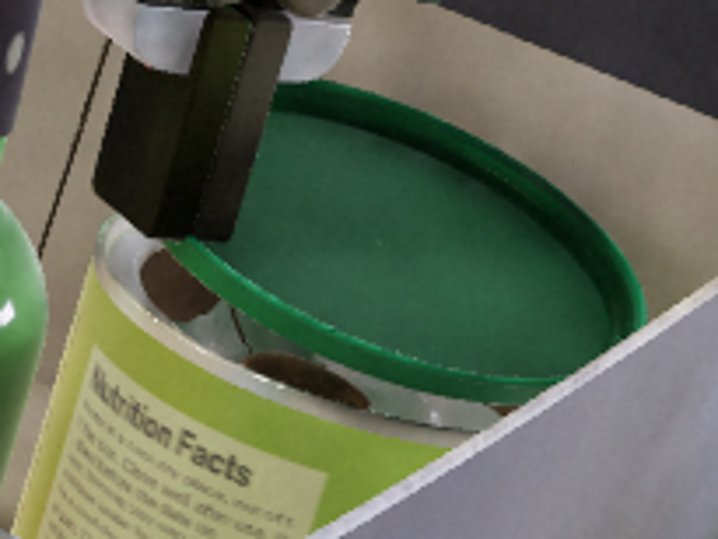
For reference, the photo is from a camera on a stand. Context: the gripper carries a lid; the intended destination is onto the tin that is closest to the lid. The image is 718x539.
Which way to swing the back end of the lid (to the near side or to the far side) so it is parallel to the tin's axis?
Far side
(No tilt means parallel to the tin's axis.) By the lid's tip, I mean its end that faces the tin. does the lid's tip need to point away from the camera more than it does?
no
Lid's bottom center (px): (375, 249)
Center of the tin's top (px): (359, 308)
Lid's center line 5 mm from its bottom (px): (386, 223)
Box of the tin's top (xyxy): [98, 193, 622, 436]
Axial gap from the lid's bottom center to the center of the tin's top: 10.0 mm
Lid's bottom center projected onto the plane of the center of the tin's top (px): (357, 305)
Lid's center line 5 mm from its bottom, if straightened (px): (384, 220)
